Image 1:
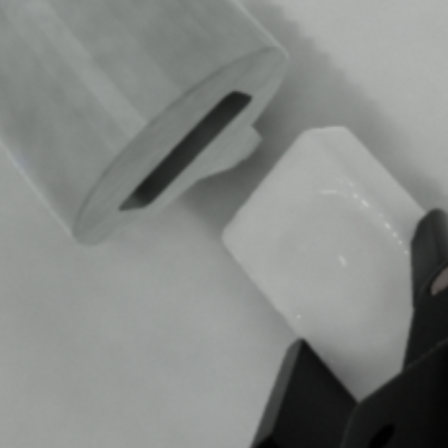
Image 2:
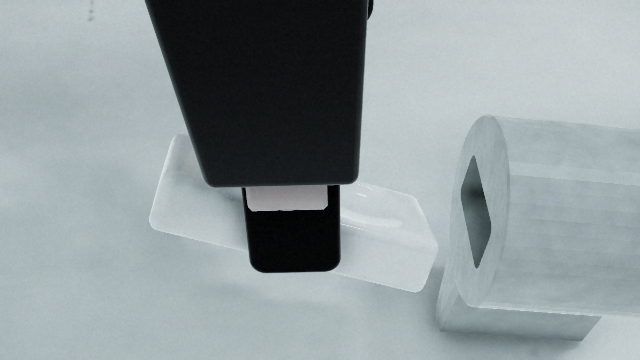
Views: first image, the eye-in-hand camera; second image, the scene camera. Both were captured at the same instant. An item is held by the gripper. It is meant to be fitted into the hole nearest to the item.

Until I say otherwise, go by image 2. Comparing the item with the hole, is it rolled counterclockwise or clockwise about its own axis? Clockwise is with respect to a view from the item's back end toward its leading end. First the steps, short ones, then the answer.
Across its leading end, its midline runs from (411,266) to (431,220)
Matched to the hole, that would run from (409,260) to (432,226)
So it's rolled about 19° counterclockwise
Answer: Counterclockwise

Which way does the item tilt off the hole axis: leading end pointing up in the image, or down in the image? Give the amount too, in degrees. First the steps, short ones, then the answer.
Leading end at (420,243)
50 mm back along its center line: (240,197)
If it were straight, that would be at (234,229)
The difference has a component of 32.5 px up in the image
At about 3.87 px/mm, that's 32.5 / 3.87 = 8.4 mm
Its back end leans asin(8.4 / 50) = 10° that way, so its leading end points down in the image
Answer: 10 degrees down

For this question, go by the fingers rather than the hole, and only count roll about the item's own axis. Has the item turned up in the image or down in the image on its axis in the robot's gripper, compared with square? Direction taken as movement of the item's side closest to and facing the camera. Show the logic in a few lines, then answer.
Across its leading end, its midline runs from (411,266) to (431,220)
Square in the fingers, that would run from (410,263) to (432,223)
So it's rolled about 12° up in the image
Answer: Up

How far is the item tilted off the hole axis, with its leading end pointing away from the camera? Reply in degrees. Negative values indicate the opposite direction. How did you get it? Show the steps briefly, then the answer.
If it were straight, the item would be seen about 77° from end-on
It's seen about 69° from end-on
Its back end leans 77 - 69 = 8° closer to the camera, so its leading end points farther from the camera
Answer: 8
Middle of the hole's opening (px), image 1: (186,152)
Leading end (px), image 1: (277,178)
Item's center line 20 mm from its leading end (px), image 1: (346,258)
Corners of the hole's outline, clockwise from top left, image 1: (232,88), (255,97), (148,206), (112,213)
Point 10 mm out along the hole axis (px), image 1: (221,192)
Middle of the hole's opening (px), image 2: (474,209)
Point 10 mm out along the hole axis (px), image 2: (438,206)
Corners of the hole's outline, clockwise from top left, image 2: (473,150), (493,230), (476,273), (459,192)
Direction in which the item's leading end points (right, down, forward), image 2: [0.94, 0.26, 0.21]
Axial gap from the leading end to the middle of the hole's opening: 14.4 mm
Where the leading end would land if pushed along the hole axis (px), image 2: (473,248)
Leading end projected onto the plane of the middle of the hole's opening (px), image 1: (226,123)

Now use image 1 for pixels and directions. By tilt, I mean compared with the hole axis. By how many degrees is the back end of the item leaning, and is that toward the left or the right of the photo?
3°, toward the left.

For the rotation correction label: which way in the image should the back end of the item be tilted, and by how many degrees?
Right, 3°
